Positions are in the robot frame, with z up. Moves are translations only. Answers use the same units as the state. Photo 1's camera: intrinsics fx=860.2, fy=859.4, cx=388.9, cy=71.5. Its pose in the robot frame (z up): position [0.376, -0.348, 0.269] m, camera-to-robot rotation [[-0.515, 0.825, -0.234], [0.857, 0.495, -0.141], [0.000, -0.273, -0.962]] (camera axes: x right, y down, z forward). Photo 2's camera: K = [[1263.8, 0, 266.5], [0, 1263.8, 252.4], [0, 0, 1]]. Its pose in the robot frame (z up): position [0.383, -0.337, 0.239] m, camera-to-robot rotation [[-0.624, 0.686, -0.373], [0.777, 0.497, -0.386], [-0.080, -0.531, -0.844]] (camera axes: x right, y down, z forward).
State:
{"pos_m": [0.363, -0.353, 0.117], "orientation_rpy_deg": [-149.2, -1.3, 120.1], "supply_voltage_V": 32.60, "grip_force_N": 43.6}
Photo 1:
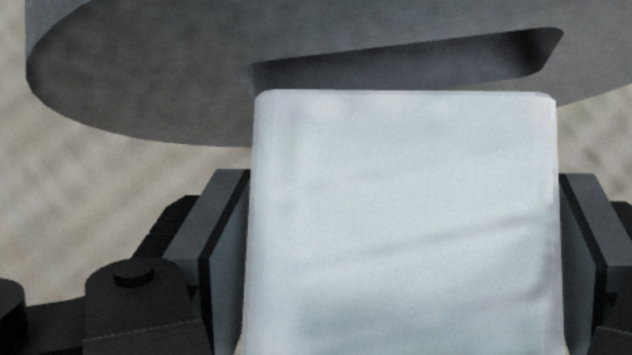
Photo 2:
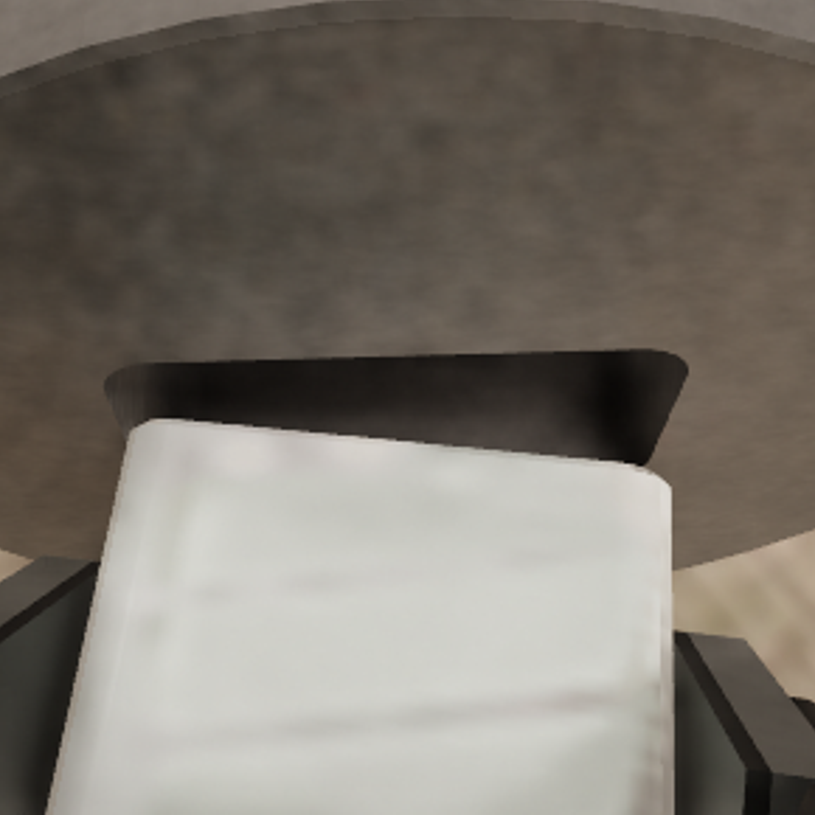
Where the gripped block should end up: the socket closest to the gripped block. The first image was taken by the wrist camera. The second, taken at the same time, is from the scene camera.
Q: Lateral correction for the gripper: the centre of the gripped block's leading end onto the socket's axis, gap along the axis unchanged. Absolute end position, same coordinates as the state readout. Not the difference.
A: [0.363, -0.353, 0.117]

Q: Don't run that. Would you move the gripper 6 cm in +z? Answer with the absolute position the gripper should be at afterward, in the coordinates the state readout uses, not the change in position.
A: [0.363, -0.353, 0.177]
